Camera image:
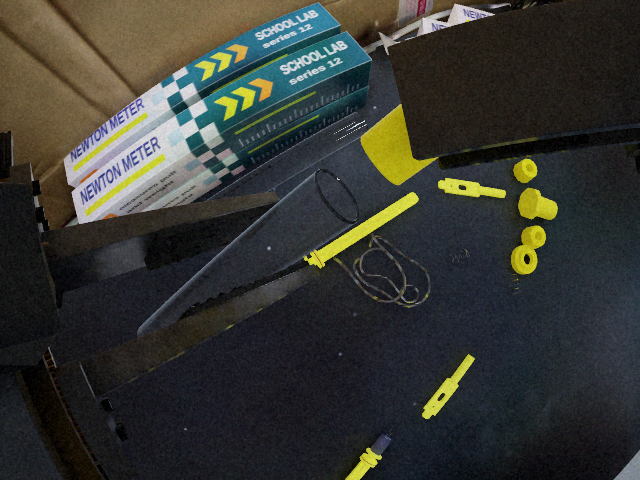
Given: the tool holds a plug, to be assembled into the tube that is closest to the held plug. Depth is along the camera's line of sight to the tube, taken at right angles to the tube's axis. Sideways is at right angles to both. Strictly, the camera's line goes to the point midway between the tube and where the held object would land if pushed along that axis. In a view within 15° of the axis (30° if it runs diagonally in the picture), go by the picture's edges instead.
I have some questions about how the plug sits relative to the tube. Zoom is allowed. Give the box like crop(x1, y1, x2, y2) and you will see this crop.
crop(280, 80, 450, 250)
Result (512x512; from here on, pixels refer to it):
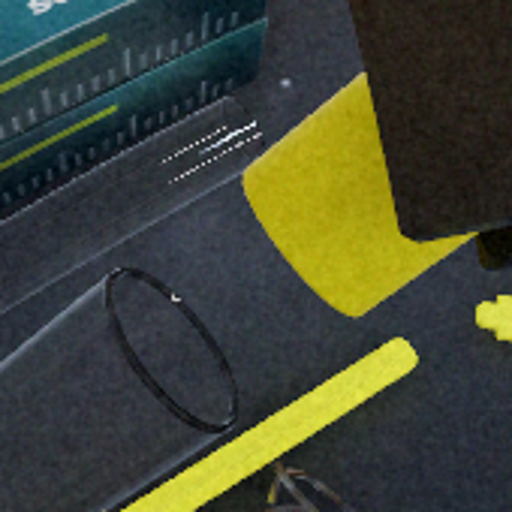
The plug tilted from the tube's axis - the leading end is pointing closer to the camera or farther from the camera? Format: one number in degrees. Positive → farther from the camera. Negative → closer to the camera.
0
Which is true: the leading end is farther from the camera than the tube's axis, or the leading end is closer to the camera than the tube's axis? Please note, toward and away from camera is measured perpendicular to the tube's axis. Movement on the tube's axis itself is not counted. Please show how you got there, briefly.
Leading end at [301, 243], tube at [177, 346]
Gap along the axis ≈ 16.4 mm
Pushed straight in, it lands at [162, 345]
Its miss has a component of 11.6 px closer to the camera
Scale that way ≈ 4.18 px/mm
Offset = 11.6 / 4.18 = 2.8 mm
Final answer: Closer
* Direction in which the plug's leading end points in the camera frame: [-0.70, 0.51, 0.51]
